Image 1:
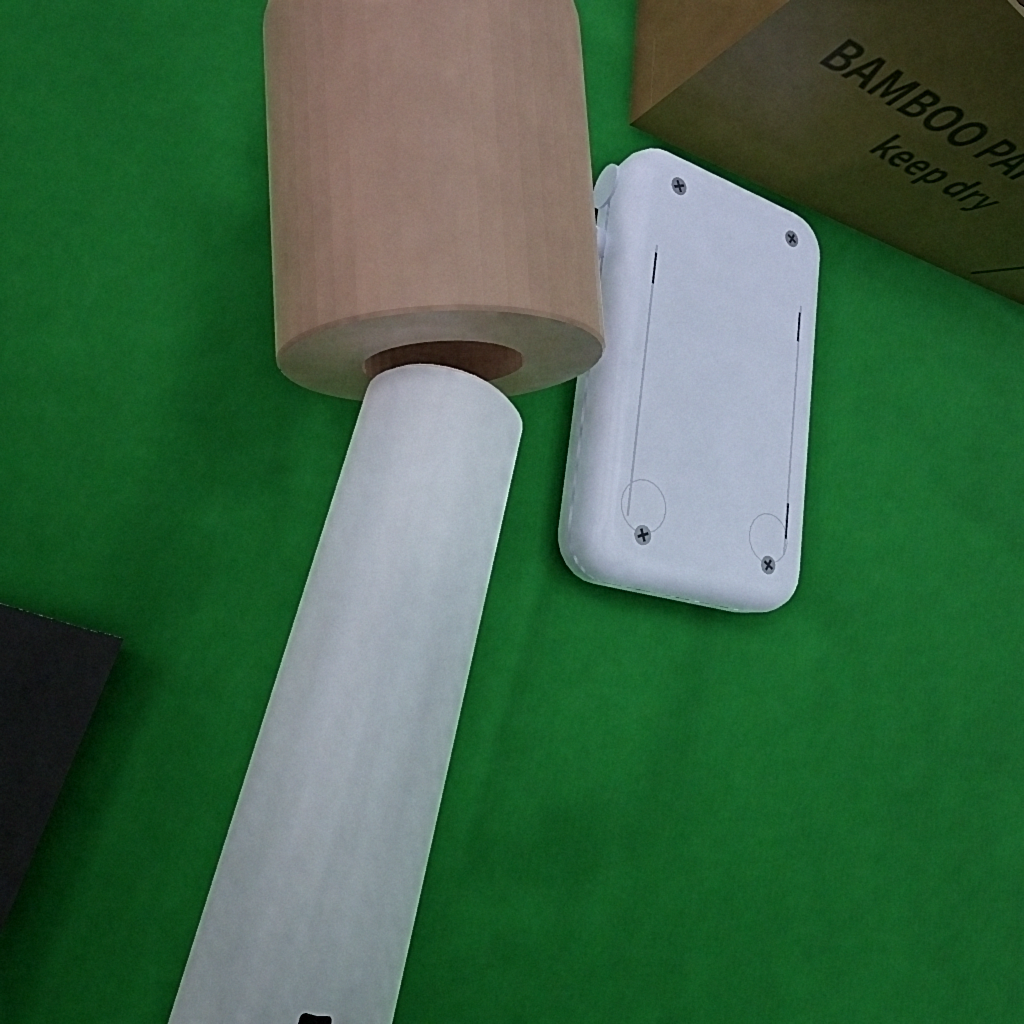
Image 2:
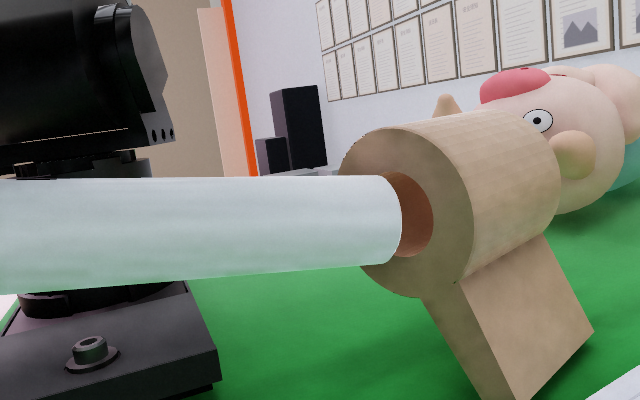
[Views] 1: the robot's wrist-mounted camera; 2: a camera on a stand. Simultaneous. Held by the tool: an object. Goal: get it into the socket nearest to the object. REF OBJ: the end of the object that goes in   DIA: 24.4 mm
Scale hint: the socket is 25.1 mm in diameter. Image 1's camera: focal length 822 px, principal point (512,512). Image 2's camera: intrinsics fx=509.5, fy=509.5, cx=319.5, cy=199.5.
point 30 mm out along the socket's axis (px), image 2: (320,242)
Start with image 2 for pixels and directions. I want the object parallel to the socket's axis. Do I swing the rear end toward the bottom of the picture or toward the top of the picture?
down
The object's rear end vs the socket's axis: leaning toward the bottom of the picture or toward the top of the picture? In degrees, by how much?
up, 15°
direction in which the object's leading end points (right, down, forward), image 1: [0.20, -0.90, 0.40]
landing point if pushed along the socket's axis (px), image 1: (444,365)
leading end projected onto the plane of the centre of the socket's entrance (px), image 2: (396,214)
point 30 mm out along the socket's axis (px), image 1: (455,558)
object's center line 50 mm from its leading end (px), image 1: (359,729)
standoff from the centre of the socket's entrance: 6 mm
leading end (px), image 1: (447,404)
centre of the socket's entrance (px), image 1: (444,365)
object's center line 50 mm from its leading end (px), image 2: (198,228)
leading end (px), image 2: (382,219)
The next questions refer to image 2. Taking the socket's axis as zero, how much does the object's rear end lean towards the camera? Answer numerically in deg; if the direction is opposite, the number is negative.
-18
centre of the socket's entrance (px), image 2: (396,214)
